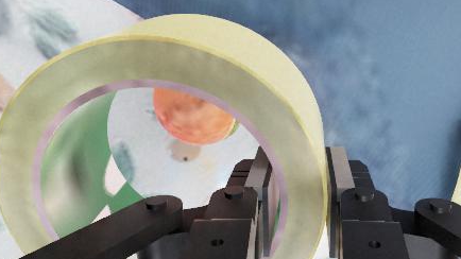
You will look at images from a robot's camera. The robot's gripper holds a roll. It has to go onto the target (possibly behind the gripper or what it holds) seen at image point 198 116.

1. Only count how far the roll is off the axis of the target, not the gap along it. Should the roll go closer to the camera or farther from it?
Farther
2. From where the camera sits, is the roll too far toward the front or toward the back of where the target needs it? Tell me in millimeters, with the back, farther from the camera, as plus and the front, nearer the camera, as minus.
-2.8 mm
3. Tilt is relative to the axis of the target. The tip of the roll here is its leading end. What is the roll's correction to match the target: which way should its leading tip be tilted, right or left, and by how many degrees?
Left, 10 degrees
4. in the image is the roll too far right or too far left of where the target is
too far right
